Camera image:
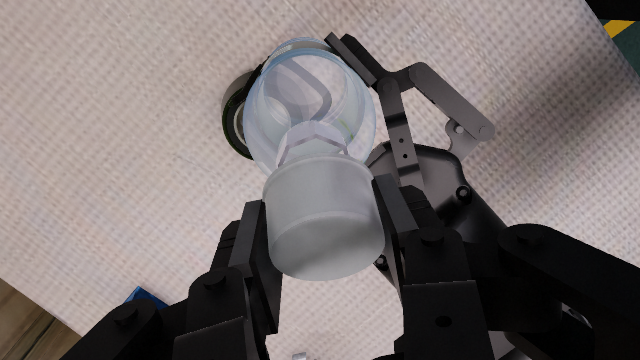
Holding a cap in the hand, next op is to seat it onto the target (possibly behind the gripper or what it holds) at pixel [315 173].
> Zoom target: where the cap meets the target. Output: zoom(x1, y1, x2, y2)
zoom(230, 110, 410, 290)
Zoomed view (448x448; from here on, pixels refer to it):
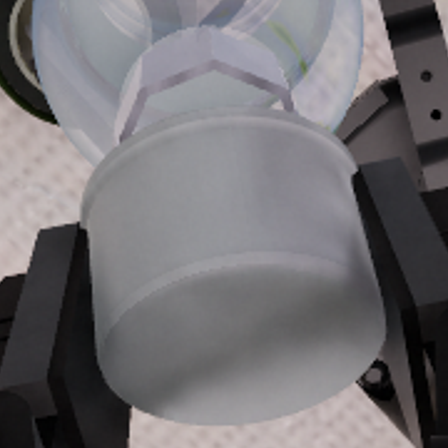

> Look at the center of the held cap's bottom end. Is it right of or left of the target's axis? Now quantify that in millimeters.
0.3 mm right

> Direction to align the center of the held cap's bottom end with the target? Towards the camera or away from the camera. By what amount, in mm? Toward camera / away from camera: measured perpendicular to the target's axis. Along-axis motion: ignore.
0.5 mm towards

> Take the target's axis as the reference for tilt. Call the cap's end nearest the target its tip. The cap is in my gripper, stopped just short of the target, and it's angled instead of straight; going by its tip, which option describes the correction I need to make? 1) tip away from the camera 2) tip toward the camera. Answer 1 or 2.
1
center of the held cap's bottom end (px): (221, 205)
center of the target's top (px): (213, 158)
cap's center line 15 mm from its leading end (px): (237, 305)
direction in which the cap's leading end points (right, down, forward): [-0.12, -0.73, 0.67]
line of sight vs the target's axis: 20°

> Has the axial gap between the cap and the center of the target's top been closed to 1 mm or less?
no
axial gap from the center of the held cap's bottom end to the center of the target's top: 15.2 mm
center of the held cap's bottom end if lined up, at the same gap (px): (218, 201)
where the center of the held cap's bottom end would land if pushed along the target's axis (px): (216, 161)
